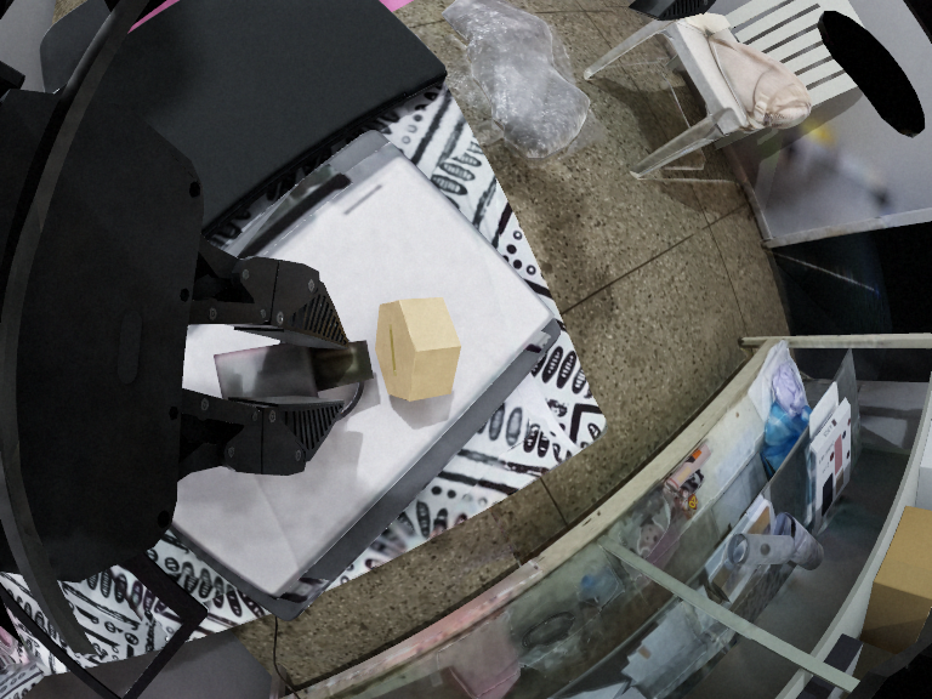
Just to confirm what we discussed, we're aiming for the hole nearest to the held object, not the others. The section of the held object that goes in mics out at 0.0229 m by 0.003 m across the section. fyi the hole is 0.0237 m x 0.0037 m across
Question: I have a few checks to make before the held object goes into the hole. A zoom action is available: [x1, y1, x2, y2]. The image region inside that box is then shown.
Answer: [250, 230, 490, 470]
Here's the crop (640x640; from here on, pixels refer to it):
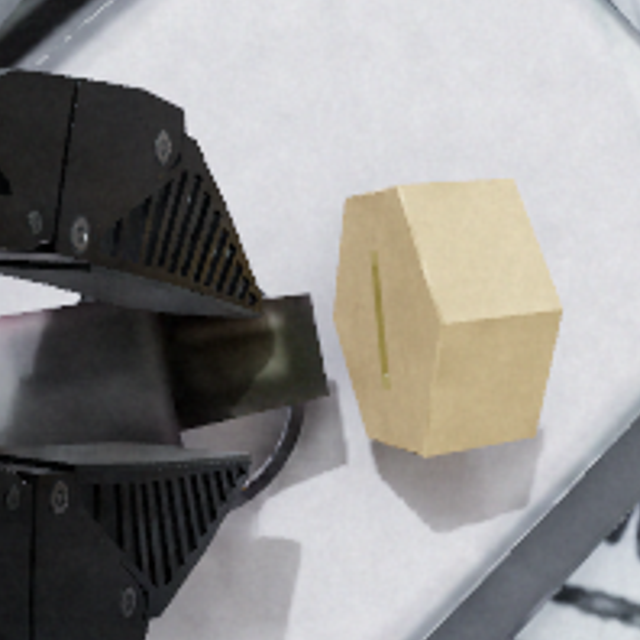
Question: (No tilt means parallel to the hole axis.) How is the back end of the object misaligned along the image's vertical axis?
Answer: Tilted down
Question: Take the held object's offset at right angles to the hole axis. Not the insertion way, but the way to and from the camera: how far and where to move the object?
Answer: 5.4 mm closer to the camera
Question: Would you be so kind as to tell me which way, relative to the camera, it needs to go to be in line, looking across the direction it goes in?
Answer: Toward the camera
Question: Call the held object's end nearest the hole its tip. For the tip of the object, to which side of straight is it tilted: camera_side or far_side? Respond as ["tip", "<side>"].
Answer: ["tip", "far_side"]
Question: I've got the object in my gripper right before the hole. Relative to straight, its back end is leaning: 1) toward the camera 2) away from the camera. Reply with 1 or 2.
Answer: 1
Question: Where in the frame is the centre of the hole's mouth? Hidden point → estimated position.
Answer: (379, 320)
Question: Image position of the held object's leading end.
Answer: (320, 343)
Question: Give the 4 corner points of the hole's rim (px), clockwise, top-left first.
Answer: (371, 265), (378, 264), (388, 376), (382, 375)
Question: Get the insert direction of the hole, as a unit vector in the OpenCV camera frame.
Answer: [0.85, -0.11, 0.52]
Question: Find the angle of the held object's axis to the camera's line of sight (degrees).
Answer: 65
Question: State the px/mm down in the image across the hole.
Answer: 4.7
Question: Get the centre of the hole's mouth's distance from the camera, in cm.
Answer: 23.3 cm
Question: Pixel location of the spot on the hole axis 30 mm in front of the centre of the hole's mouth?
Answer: (244, 336)
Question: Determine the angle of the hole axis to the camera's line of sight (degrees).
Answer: 69
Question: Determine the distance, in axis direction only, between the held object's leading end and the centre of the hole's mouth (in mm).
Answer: 12.2
